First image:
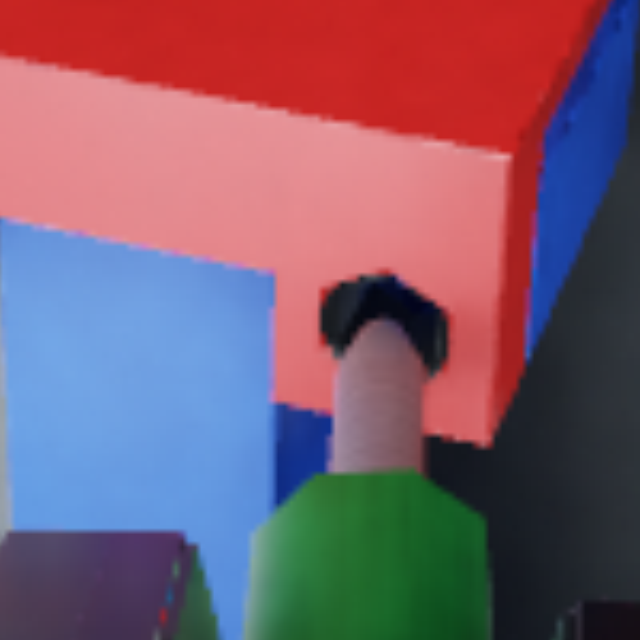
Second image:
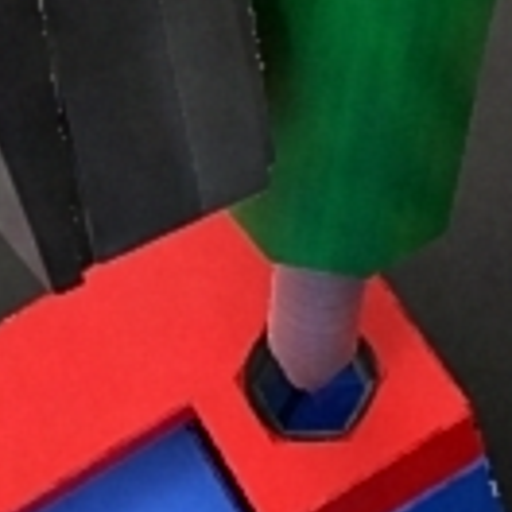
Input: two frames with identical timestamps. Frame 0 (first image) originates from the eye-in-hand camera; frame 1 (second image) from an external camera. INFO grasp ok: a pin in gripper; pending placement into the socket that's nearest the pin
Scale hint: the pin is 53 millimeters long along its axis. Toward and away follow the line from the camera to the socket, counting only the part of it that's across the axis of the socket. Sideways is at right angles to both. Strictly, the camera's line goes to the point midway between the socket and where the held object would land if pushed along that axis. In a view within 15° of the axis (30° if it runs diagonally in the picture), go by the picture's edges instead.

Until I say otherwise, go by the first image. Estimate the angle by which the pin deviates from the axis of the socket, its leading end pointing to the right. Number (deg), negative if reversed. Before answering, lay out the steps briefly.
Leading end at [383, 334]
30 mm back along its center line: [370, 618]
If it were straight, that would be at [234, 607]
The difference has a component of 124.1 px to the right
At about 16.83 px/mm, that's 124.1 / 16.83 = 7.4 mm
Its rear end leans asin(7.4 / 30) = 14° that way, so its leading end points to the left
Answer: -14
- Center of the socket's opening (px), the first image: [383, 333]
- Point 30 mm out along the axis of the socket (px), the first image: [236, 606]
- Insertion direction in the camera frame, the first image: [0.18, -0.52, 0.83]
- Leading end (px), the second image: [308, 372]
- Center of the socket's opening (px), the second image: [309, 376]
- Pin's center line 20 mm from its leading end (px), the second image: [328, 215]
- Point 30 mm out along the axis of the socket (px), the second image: [223, 196]
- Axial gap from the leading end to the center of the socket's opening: 0.3 mm
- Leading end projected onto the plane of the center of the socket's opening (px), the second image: [309, 374]
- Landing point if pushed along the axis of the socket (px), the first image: [384, 331]
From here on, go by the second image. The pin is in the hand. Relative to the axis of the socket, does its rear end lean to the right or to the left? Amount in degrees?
15 deg right
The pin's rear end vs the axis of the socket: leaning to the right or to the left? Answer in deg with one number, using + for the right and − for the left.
15
